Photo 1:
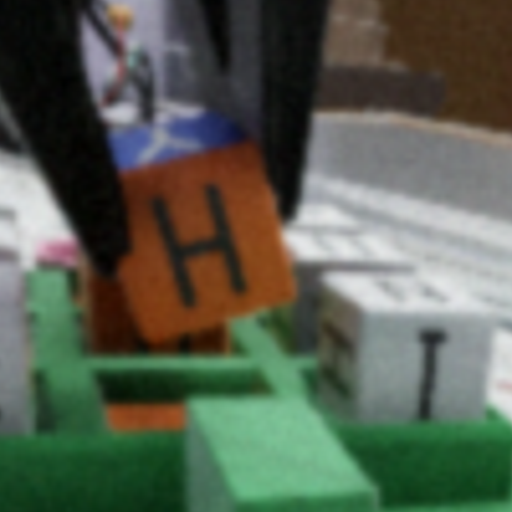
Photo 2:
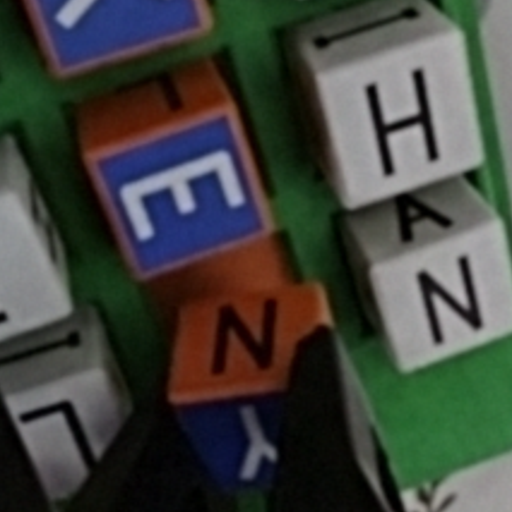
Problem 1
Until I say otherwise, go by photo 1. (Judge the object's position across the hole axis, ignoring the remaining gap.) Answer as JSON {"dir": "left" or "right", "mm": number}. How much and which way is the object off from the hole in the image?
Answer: {"dir": "right", "mm": 3}
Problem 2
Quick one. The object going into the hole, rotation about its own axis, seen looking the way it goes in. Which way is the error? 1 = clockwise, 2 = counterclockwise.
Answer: 1
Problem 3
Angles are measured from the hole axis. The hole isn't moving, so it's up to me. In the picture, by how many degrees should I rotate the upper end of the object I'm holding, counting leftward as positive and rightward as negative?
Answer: -16°
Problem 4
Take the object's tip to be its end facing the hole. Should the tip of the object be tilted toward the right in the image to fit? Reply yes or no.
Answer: no
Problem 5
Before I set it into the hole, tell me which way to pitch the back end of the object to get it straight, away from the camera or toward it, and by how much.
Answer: Away from the camera by 8°
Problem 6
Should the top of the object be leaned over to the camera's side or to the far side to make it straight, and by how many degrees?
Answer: To the far side, 8 degrees.
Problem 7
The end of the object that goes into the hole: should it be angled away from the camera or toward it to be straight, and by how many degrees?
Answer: Toward the camera, 8°
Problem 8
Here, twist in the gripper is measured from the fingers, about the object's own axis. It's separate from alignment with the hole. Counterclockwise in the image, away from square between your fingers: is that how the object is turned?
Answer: No
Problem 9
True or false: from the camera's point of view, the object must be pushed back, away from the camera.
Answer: False
